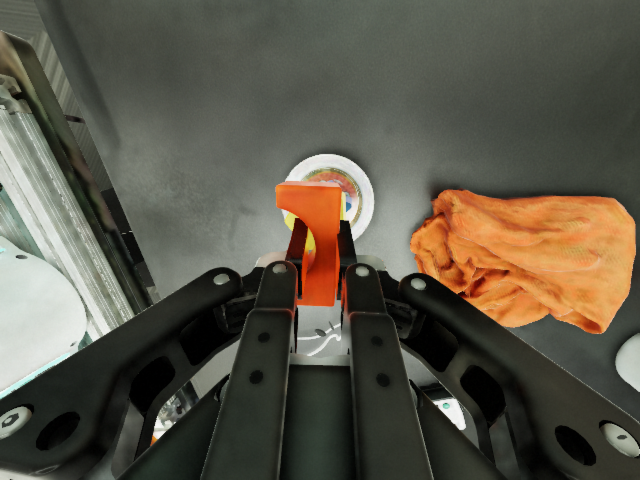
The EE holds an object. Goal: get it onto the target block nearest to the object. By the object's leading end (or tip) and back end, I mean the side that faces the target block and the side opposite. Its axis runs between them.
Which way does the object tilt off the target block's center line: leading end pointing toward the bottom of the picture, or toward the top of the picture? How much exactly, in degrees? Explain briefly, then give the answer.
Leading end at (310,233)
20 mm back along its center line: (308,244)
If it were straight, that would be at (304,244)
The difference has a component of 0.6 px toward the bottom of the picture
At about 1.87 px/mm, that's 0.6 / 1.87 = 0.3 mm
Its back end leans asin(0.3 / 20) = 1° that way, so its leading end points toward the top of the picture
Answer: Up, 1°
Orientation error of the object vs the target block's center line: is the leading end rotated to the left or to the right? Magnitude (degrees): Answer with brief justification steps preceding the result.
Leading end at (310,233)
20 mm back along its center line: (308,244)
If it were straight, that would be at (304,244)
The difference has a component of 4.4 px to the right
At about 1.93 px/mm, that's 4.4 / 1.93 = 2.3 mm
Its back end leans asin(2.3 / 20) = 7° that way, so its leading end points to the left
Answer: Left, 7°
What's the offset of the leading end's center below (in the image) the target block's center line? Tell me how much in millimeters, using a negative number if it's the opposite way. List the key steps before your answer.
Leading end at (310,233), target block at (315,220)
Gap along the axis ≈ 14.1 mm
Pushed straight on, it lands at (314,228)
Its miss has a component of 8.3 px toward the bottom of the picture
Scale that way ≈ 1.52 px/mm
Offset = 8.3 / 1.52 = 5.5 mm
Answer: 5.5
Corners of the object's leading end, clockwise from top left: (285,180), (338,182), (332,281), (285,279)
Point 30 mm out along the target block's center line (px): (307,231)
